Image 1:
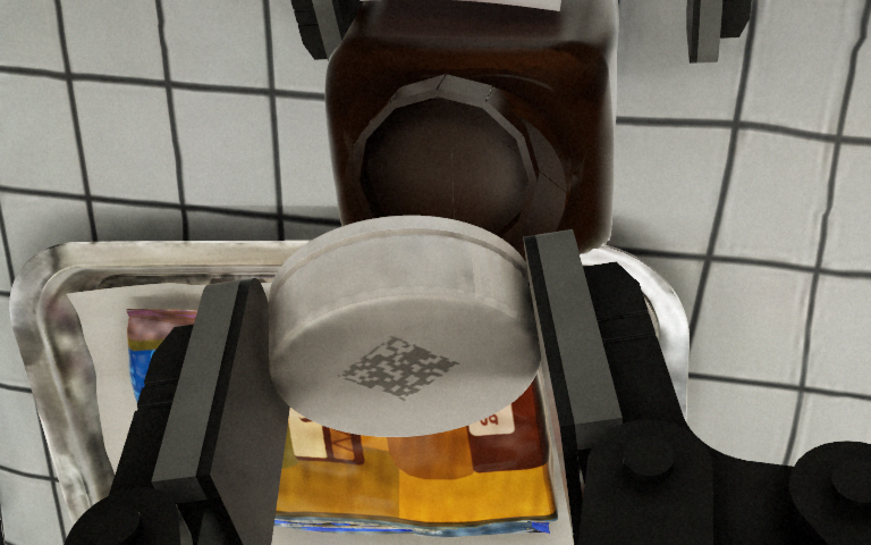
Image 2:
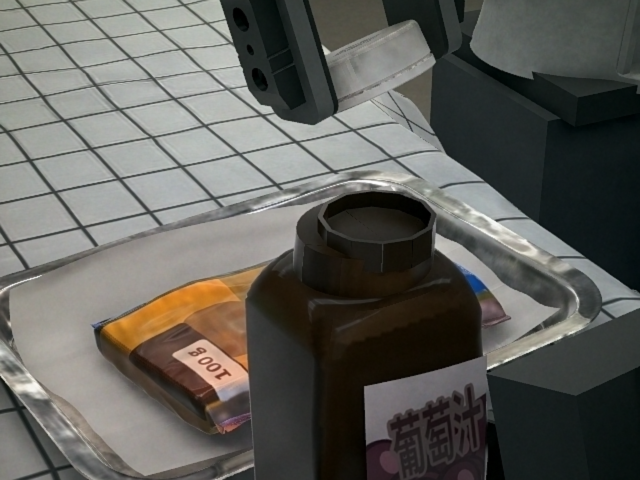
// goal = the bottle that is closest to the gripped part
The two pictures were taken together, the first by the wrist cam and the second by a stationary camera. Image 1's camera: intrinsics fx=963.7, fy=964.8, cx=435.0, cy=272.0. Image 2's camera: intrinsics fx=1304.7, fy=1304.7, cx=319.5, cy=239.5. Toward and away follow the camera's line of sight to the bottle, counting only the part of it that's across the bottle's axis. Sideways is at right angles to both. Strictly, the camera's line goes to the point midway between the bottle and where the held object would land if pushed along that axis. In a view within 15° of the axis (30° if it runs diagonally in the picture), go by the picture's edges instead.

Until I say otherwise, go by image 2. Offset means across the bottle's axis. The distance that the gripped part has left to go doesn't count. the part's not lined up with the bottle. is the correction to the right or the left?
to the right
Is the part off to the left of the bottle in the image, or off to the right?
It's off to the left.
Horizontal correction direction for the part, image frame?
right
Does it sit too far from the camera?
Yes.
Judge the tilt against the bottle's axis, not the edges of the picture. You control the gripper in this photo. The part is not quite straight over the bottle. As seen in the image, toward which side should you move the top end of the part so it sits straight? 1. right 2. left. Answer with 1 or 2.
1
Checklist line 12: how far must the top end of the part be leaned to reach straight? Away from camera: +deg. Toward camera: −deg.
-16°
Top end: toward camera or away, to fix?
toward
